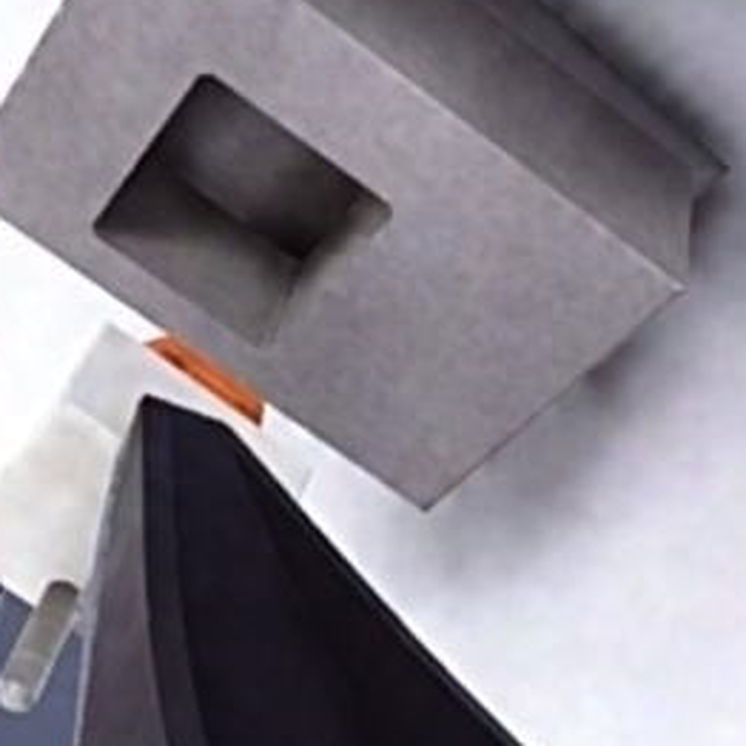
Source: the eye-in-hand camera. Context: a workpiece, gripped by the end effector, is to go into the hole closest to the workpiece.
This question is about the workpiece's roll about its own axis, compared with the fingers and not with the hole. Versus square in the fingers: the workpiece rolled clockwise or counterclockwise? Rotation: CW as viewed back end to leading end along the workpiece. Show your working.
Across its leading end, its midline runs from (103, 382) to (224, 468)
Square in the fingers, that would run from (102, 383) to (226, 467)
So it's rolled about 2° clockwise
=> clockwise
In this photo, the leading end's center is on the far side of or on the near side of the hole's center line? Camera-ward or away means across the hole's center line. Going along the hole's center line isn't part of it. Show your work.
Leading end at (164, 425), hole at (236, 220)
Gap along the axis ≈ 30.2 mm
Pushed straight in, it lands at (232, 274)
Its miss has a component of 50.9 px to the far side
Scale that way ≈ 7.08 px/mm
Offset = 50.9 / 7.08 = 7.2 mm
=> far side
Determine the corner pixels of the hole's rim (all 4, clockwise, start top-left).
(203, 67), (398, 210), (266, 355), (87, 230)
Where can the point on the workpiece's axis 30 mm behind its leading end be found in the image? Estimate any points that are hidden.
(72, 617)
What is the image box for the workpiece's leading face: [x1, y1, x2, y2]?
[56, 319, 281, 521]
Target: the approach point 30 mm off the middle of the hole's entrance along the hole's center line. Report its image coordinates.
(168, 368)
